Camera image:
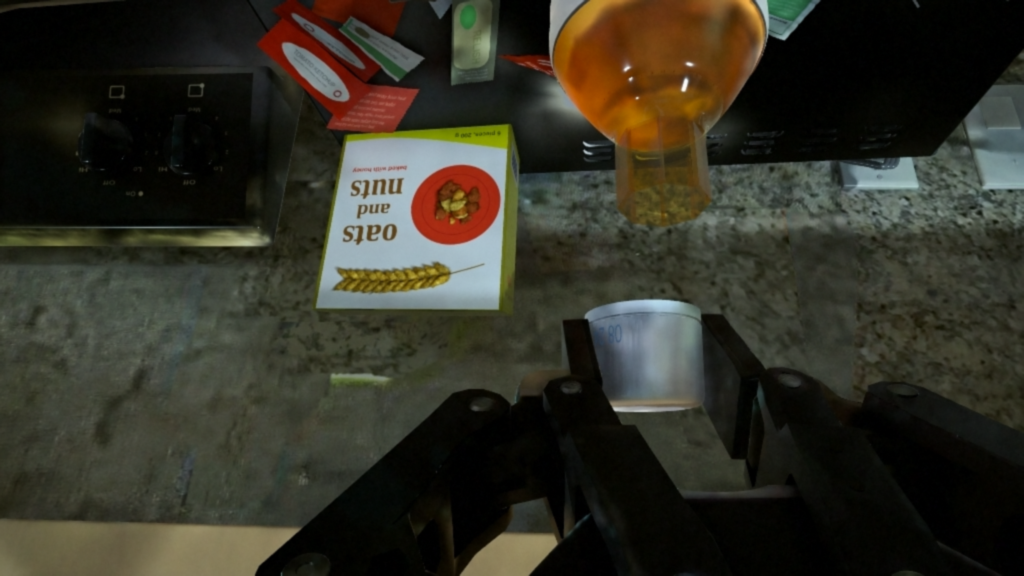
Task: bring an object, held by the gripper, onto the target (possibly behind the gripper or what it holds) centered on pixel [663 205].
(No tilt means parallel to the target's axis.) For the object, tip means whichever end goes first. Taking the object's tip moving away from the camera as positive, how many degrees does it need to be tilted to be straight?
6°

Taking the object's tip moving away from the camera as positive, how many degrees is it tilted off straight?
-6°

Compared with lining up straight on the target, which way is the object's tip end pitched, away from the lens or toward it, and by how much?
Toward the lens, 6°

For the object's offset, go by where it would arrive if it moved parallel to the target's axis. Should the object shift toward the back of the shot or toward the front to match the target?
Toward the front

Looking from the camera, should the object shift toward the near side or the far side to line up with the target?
Near side

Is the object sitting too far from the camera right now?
Yes

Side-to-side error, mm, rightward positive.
-8 mm

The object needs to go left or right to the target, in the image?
Right
